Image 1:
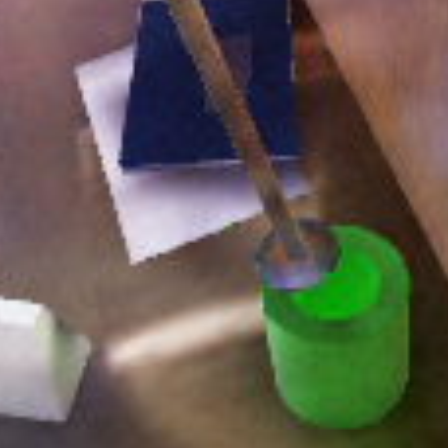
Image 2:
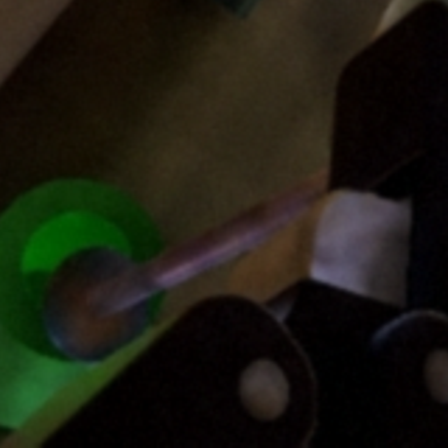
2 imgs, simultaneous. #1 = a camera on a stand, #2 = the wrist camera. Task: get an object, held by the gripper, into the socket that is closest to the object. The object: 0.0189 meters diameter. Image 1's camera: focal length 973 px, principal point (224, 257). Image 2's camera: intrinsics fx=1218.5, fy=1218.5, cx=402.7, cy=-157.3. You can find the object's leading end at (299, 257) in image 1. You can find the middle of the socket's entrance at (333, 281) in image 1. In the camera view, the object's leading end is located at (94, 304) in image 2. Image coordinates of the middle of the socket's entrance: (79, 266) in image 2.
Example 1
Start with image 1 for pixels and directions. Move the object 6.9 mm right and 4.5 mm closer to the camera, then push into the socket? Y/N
No. Swing the object's tail end 10° right, pivoting on its bottom. Then make that move, and guide it straight in.
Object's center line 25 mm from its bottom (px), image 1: (267, 187)
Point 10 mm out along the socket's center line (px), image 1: (331, 255)
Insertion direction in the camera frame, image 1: [0.14, 0.59, 0.79]
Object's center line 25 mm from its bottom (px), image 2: (158, 272)
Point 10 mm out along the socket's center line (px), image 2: (95, 245)
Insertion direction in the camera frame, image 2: [-0.45, 0.59, 0.67]
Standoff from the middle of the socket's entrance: 4.4 mm
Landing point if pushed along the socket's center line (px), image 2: (87, 313)
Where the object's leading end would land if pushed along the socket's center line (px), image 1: (300, 268)
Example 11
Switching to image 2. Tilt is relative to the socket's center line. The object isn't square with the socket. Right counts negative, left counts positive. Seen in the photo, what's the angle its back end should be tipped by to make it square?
8°
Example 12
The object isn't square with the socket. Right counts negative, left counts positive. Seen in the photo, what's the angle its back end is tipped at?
-8°
